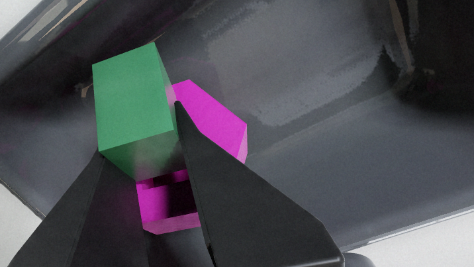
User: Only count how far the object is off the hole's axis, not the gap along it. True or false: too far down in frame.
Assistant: False
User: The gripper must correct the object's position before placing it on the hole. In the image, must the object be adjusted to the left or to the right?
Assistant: To the right
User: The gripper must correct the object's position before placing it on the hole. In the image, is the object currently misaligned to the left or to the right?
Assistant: To the left
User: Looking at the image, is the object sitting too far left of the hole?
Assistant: Yes
